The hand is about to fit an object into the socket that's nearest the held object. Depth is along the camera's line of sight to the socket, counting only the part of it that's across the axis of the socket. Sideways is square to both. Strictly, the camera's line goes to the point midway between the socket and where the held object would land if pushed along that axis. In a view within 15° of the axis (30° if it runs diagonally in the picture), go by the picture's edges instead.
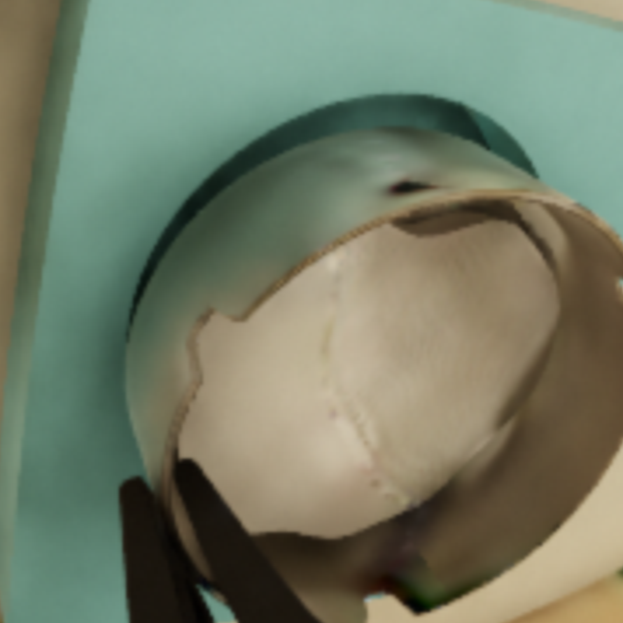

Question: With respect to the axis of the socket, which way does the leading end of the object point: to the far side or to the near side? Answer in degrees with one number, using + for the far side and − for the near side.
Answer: 5
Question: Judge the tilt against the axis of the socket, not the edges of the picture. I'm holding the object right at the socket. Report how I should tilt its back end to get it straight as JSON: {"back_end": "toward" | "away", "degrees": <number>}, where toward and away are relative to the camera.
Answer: {"back_end": "away", "degrees": 5}
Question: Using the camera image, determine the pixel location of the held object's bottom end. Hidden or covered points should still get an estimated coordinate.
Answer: [356, 345]
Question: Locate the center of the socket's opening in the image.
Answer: [359, 315]
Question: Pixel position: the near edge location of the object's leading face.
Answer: [225, 183]
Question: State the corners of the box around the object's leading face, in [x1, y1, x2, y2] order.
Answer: [125, 124, 549, 519]
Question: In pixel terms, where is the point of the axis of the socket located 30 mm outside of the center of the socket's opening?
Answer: [445, 417]
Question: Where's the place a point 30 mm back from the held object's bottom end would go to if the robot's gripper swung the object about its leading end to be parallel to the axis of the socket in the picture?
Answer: [444, 454]
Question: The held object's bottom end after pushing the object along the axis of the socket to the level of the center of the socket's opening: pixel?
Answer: [344, 330]
